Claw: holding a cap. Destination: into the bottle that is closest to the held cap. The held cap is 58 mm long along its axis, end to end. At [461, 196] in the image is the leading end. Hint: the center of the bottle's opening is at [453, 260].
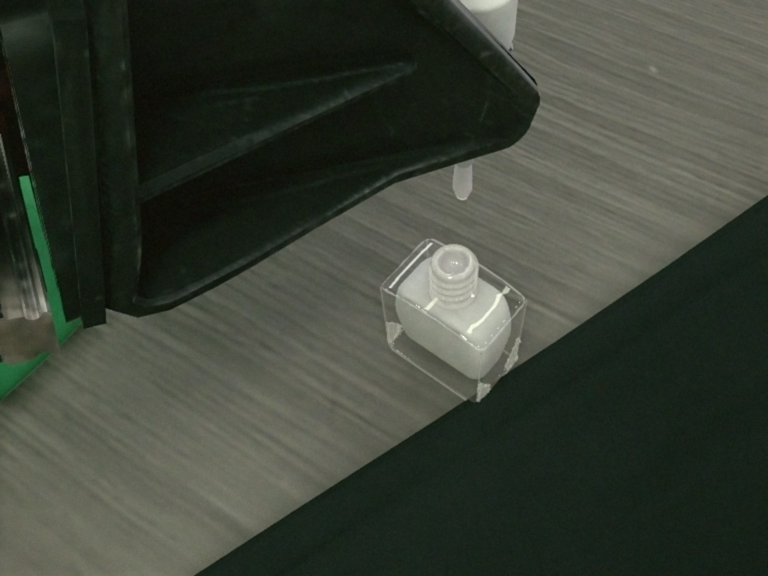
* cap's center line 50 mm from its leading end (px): [470, 14]
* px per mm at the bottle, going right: 4.3
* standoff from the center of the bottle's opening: 18.3 mm
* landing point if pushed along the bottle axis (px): [460, 245]

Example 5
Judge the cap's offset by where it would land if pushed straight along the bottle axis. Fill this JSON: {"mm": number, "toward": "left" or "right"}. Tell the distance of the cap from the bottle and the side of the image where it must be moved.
{"mm": 1.5, "toward": "left"}

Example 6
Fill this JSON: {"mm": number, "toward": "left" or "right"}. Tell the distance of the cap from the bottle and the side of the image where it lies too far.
{"mm": 1.5, "toward": "right"}

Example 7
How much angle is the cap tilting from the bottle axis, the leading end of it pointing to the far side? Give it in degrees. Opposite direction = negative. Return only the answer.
+1

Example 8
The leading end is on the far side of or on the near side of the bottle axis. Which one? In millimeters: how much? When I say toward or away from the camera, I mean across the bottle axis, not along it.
far side, 4.4 mm
